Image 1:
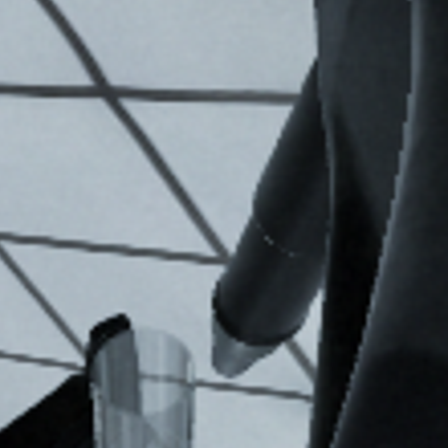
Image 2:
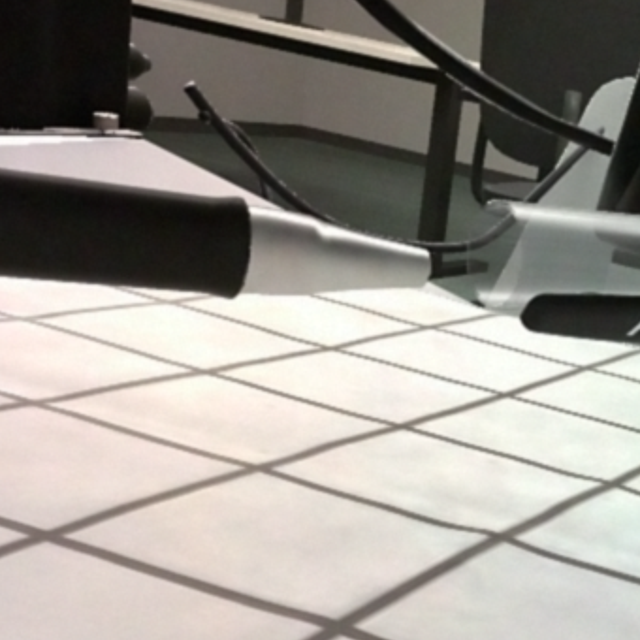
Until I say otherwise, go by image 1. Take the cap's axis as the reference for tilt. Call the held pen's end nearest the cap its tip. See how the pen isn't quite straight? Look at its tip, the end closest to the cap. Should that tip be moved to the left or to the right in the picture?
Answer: Right
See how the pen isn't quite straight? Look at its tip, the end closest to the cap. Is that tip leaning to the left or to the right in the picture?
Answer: Left
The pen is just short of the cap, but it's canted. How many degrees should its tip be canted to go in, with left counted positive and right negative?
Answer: -9°
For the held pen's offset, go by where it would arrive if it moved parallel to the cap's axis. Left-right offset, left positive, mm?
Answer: -8.0 mm
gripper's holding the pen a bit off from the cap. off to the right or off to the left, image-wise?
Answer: to the right
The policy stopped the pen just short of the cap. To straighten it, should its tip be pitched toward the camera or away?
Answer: Its tip should be pitched toward the camera.
